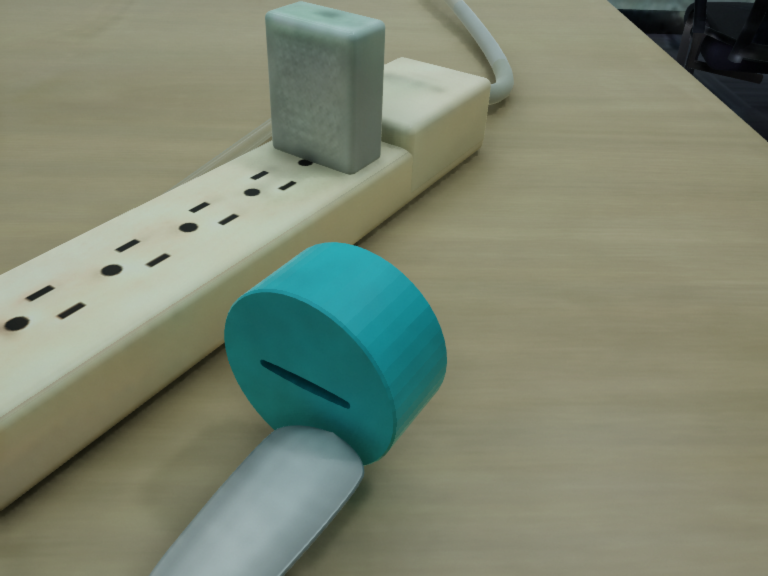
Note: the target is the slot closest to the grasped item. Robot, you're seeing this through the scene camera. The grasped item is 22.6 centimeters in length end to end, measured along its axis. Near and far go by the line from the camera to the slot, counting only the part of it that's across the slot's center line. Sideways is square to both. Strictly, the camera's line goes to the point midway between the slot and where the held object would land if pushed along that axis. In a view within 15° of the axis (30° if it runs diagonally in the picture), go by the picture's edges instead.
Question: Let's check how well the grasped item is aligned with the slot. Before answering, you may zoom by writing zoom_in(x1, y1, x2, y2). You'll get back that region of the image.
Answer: zoom_in(140, 256, 460, 576)
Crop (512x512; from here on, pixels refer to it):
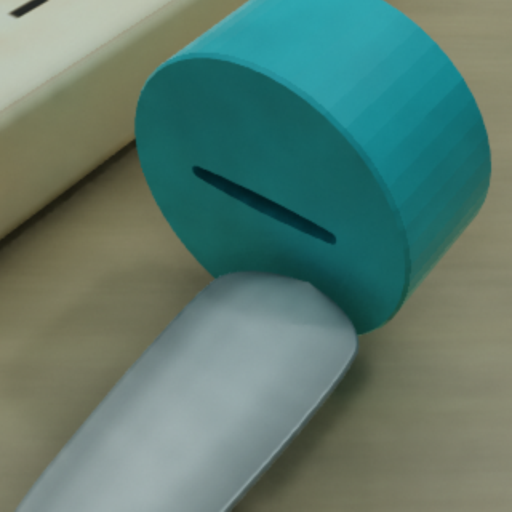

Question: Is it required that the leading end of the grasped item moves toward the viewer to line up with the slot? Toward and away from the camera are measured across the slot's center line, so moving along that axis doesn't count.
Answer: Yes

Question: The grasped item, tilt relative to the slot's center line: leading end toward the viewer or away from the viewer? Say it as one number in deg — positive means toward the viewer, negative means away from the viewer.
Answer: 2

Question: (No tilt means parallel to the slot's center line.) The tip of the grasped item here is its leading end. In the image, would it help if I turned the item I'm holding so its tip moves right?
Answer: Yes
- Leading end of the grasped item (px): (310, 287)
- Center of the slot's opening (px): (261, 204)
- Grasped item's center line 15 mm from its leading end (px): (239, 370)
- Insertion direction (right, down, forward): [0.53, -0.48, 0.69]
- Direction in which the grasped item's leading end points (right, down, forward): [0.52, -0.53, 0.67]
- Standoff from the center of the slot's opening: 2.0 mm
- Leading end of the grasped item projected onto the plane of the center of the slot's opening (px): (319, 277)
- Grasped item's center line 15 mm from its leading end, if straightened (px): (237, 365)
